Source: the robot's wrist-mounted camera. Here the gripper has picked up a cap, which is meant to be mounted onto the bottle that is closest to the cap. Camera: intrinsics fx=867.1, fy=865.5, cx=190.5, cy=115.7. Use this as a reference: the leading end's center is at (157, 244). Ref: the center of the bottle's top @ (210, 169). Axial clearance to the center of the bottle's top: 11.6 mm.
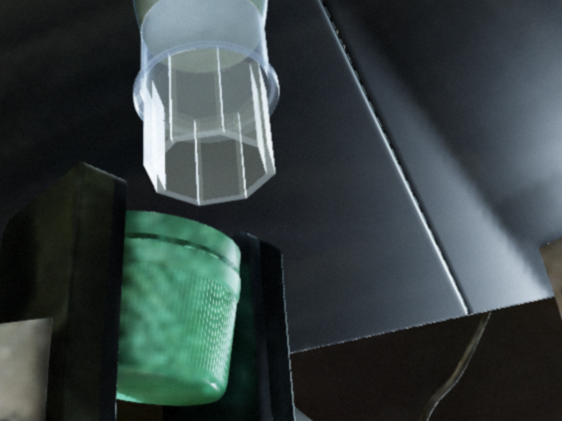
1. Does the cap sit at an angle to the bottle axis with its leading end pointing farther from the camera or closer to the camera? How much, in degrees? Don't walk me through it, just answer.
Closer, 10°
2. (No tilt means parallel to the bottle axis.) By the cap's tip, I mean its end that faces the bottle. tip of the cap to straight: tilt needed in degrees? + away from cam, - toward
+10°
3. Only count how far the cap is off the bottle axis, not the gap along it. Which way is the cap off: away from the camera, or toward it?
away
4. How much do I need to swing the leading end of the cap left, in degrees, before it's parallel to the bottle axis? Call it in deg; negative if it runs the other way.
9
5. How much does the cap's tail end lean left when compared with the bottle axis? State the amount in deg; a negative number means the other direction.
9
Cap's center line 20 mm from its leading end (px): (136, 378)
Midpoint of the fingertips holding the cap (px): (145, 229)
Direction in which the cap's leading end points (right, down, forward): [0.13, -0.86, 0.48]
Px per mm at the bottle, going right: 6.4
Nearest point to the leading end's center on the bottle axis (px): (213, 233)
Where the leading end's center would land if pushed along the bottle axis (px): (157, 180)
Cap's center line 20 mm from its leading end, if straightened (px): (158, 372)
